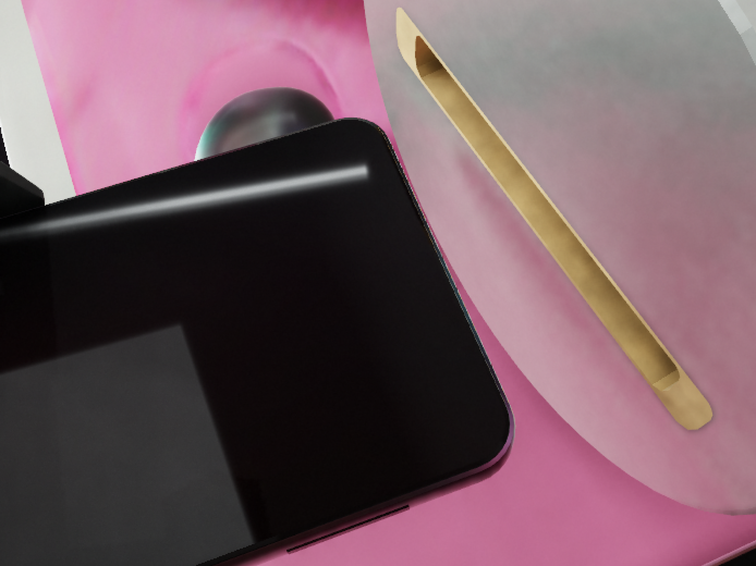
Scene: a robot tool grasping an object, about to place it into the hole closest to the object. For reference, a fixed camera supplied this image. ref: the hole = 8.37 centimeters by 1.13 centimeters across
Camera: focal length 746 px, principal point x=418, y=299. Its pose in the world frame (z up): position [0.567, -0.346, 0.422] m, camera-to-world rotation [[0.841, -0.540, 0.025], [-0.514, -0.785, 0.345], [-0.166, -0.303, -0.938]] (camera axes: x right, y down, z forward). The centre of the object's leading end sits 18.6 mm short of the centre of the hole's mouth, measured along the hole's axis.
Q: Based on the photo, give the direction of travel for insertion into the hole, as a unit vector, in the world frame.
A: [0.98, 0.00, -0.22]

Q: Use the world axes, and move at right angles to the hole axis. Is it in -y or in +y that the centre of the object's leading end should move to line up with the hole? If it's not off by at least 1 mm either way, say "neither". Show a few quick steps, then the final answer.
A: Move down in the image ≈ -3.2 mm, along [-0.09, -0.92, -0.38]
Move away from the camera ≈ -6.3 mm, along [-0.20, 0.39, -0.90]
y: -3.2 × -0.92 + -6.3 × 0.39 = 0.5 mm
=> neither

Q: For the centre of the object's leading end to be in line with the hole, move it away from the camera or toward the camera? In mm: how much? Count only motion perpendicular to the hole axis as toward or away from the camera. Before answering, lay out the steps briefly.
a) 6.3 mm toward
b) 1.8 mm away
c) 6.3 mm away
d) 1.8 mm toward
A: Leading end at x=444, y=265, hole at x=530, y=201
Gap along the axis ≈ 18.6 mm
Pushed straight in, it lands at x=526, y=222
Its miss has a component of 13.7 px away from the camera
Scale that way ≈ 2.16 px/mm
Offset = 13.7 / 2.16 = 6.3 mm
=> a

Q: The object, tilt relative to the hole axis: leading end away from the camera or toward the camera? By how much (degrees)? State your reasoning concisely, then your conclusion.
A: If it were straight, the object would be seen about 74° from end-on
It's seen about 80° from end-on
Its tail end leans 80 - 74 = 6° away from the camera, so its leading end points toward the camera
=> Toward, 6 degrees

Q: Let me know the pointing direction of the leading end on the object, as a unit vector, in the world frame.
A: [0.96, -0.19, -0.19]

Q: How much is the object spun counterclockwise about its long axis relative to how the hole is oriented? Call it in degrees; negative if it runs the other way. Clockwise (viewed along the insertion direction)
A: 7

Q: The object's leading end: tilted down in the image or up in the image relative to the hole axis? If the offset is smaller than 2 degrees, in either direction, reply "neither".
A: Down

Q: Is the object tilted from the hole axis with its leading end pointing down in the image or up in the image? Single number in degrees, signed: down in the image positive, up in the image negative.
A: 10

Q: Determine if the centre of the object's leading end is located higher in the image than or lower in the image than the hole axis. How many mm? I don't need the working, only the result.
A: Lower, 3.2 mm

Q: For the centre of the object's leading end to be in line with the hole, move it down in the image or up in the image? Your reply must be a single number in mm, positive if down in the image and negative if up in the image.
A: -3.2

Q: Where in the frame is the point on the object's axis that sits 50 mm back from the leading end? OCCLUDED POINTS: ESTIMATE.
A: x=184, y=350

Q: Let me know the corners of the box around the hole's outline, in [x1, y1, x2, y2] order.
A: [414, 30, 683, 397]

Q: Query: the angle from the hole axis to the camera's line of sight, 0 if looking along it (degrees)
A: 66 degrees

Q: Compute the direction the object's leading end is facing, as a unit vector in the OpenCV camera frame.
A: [0.94, -0.31, 0.13]

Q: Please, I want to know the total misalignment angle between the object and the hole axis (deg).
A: 11 degrees
